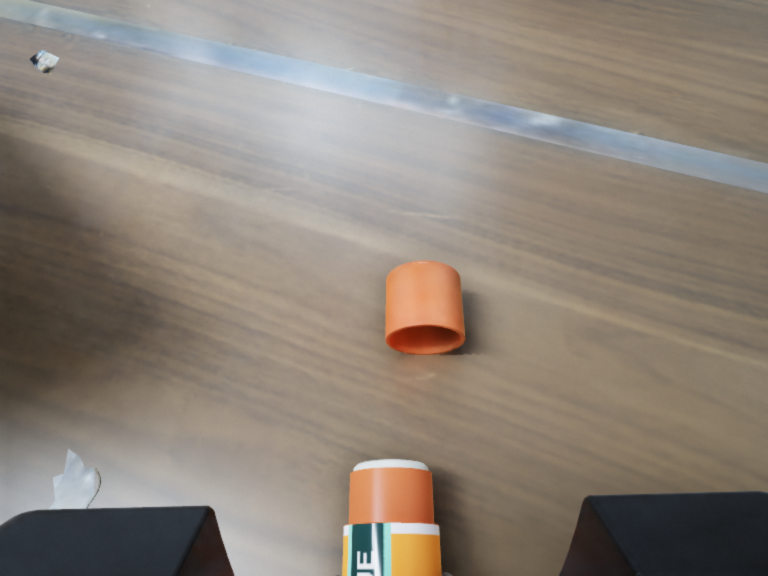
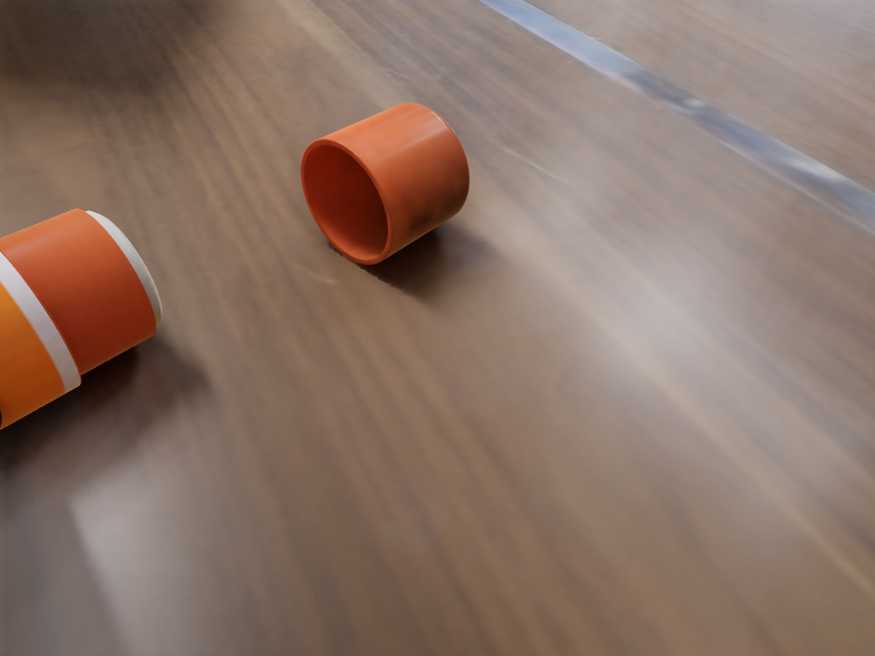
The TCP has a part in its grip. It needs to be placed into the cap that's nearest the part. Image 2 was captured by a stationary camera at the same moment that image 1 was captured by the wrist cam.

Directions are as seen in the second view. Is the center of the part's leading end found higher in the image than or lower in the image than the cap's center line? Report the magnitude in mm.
higher, 7 mm

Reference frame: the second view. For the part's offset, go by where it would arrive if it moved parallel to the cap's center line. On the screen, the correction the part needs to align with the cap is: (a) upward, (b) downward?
(b) downward

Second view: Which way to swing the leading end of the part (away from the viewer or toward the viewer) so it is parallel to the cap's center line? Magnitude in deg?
toward, 1 degree

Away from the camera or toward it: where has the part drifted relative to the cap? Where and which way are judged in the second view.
Away from it

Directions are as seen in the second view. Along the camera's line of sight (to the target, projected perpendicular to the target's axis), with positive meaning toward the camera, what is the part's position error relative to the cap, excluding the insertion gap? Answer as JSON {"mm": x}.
{"mm": -9}
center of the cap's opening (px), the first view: [425, 340]
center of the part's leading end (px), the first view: [390, 465]
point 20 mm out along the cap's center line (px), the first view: [427, 398]
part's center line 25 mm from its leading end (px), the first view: [391, 558]
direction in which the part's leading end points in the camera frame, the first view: [0.00, -0.87, 0.49]
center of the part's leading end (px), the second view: [126, 268]
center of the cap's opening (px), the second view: [344, 204]
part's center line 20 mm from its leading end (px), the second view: [9, 324]
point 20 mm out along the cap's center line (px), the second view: [264, 246]
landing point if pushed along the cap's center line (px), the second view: [306, 182]
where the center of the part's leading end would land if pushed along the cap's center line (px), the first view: [391, 340]

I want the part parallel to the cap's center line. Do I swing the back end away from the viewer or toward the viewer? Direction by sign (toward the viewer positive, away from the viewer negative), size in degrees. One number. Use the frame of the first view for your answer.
-1

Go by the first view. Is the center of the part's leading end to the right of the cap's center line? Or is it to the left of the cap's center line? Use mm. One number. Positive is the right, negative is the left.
-12

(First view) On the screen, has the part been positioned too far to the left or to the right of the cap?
It has been positioned too far to the left.
